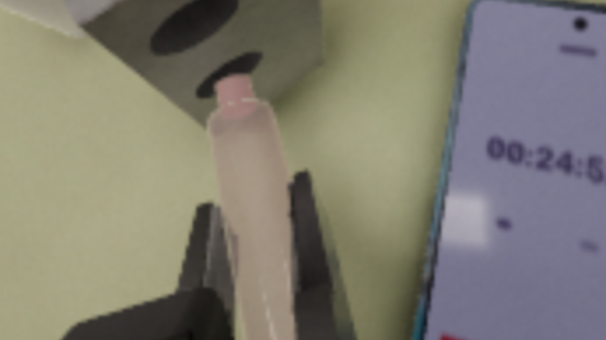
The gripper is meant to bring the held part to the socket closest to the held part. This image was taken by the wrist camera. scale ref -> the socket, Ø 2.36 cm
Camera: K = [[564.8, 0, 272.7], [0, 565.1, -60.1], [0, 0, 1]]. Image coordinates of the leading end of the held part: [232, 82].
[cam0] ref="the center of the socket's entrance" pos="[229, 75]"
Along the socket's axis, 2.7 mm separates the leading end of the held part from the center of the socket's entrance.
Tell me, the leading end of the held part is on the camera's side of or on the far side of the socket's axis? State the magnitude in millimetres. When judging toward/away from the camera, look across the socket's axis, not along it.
Hard to tell from this view: probably between 14 mm to the camera's side and 1 mm to the far side. A closer look or another angle would help.

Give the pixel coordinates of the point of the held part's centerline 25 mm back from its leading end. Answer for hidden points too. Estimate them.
[250, 166]

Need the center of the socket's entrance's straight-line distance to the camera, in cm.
17.9 cm

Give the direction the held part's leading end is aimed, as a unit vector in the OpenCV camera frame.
[-0.24, -0.80, 0.54]

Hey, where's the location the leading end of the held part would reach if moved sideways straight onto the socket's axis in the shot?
[234, 82]

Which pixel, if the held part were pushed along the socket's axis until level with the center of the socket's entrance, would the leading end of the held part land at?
[227, 74]
